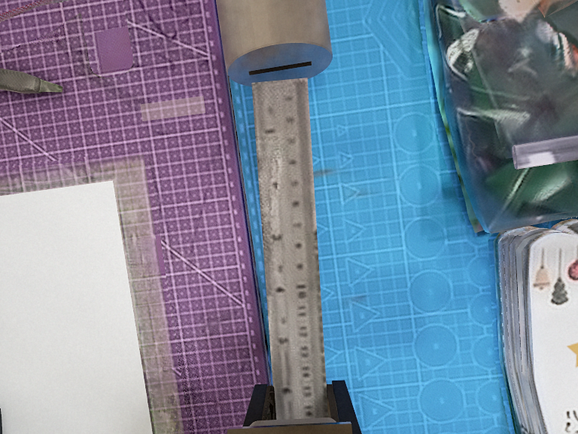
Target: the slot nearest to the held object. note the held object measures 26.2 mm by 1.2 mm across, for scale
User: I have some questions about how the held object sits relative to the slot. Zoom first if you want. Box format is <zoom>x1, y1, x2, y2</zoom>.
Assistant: <zoom>220, 10, 450, 240</zoom>
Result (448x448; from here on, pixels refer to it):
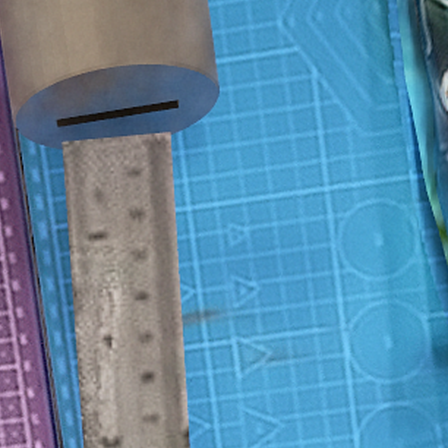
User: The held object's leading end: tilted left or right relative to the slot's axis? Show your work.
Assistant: Leading end at [116, 137]
50 mm back along its center line: [129, 345]
If it were straight, that would be at [145, 344]
The difference has a component of 15.3 px left
At about 4.09 px/mm, that's 15.3 / 4.09 = 3.7 mm
Its rear end leans asin(3.7 / 50) = 4° that way, so its leading end points right
=> Right
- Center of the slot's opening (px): [117, 113]
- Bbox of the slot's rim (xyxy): [54, 99, 178, 127]
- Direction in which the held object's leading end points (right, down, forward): [-0.07, -1.00, -0.05]
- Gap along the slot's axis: 5.6 mm
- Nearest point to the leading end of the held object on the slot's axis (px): [120, 137]
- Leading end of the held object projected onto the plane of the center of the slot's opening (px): [112, 114]
